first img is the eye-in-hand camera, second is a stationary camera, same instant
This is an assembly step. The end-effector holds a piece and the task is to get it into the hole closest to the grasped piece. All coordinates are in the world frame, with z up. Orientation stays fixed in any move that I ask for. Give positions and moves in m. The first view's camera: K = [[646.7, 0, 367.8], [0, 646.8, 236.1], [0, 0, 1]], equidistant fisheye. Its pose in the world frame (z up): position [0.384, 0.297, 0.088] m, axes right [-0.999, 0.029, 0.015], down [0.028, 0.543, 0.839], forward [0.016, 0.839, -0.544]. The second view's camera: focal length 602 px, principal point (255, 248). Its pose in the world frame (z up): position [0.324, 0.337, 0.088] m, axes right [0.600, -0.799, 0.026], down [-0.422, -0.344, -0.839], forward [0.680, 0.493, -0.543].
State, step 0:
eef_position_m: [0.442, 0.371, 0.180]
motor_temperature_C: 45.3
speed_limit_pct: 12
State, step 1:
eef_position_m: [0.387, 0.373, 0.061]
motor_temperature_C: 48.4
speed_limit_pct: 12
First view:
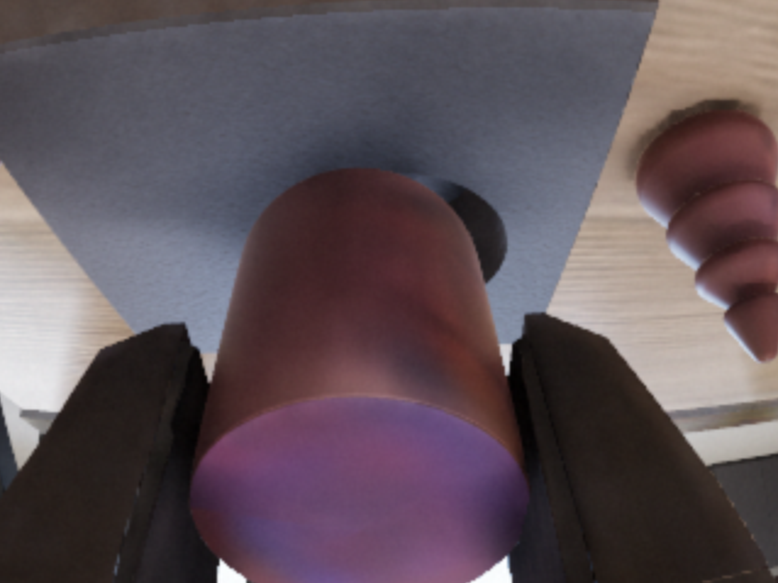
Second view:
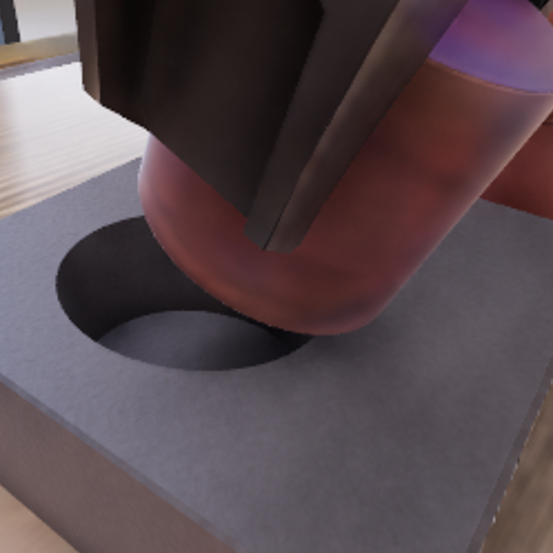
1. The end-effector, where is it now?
[0.387, 0.373, 0.061]

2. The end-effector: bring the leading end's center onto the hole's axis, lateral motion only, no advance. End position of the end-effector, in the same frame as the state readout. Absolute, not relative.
[0.382, 0.384, 0.061]

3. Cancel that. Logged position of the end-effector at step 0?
[0.442, 0.371, 0.180]
